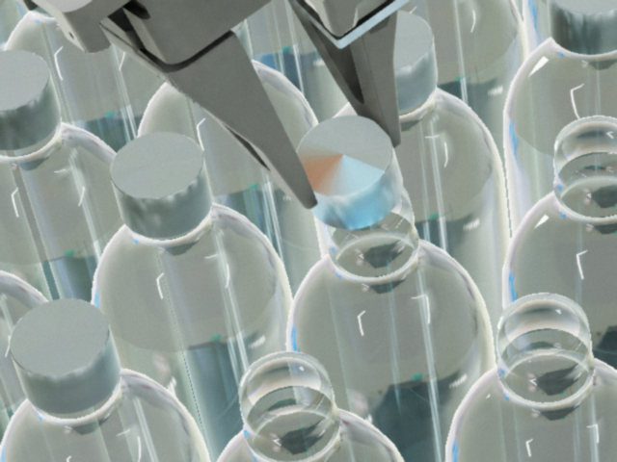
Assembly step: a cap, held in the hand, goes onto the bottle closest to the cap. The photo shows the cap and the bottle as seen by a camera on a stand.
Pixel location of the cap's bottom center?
[354, 188]
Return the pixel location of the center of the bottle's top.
[367, 204]
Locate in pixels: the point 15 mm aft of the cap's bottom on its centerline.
[344, 158]
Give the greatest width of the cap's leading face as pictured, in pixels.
98 px
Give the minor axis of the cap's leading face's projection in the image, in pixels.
79 px
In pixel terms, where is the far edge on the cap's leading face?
[347, 149]
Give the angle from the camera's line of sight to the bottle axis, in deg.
44 degrees
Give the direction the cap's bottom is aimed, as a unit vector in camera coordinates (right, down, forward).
[0.20, 0.54, 0.81]
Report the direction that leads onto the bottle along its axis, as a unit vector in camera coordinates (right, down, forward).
[0.13, 0.68, 0.72]
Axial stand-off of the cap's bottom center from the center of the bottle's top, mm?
3.9 mm
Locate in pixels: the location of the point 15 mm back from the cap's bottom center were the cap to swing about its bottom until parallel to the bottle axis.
[348, 151]
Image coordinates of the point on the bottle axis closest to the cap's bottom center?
[365, 195]
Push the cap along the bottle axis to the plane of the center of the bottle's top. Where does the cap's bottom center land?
[355, 198]
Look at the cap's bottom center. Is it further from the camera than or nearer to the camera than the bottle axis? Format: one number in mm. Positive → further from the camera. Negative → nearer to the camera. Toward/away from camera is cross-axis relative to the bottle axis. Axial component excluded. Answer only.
3.4
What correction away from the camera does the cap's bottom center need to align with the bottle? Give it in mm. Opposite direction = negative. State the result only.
-3.4
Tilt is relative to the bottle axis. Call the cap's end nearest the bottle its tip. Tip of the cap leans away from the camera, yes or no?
Yes
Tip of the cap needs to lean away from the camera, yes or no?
No
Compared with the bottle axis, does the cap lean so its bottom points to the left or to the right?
Right
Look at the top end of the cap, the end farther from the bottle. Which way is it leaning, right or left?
Left
